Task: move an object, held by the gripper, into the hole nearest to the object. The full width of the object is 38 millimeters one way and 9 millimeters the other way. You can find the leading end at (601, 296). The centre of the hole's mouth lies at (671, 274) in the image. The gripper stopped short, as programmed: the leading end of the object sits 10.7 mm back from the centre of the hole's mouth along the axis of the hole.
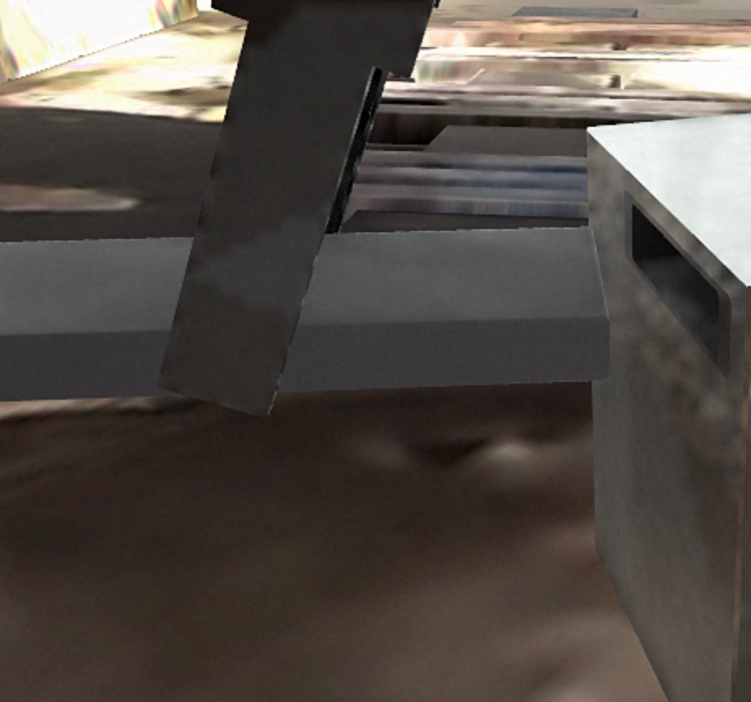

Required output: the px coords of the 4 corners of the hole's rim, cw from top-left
(632, 202), (719, 293), (717, 360), (632, 259)

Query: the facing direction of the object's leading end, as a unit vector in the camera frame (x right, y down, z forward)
[1.00, -0.03, 0.08]

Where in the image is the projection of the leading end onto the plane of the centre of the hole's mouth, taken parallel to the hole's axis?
(672, 288)

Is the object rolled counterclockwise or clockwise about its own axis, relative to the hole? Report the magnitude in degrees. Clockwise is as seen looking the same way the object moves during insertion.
Counterclockwise, 1.4°

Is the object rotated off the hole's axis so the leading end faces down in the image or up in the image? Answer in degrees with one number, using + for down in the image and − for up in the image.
5.2

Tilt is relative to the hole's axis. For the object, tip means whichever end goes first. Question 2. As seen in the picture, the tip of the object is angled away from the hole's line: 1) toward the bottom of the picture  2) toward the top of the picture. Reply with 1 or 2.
1

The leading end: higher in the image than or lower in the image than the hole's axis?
Lower

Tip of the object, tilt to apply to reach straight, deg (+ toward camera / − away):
-10.7°

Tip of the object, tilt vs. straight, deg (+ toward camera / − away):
10.7°

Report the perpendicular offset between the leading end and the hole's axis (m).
0.0020 m
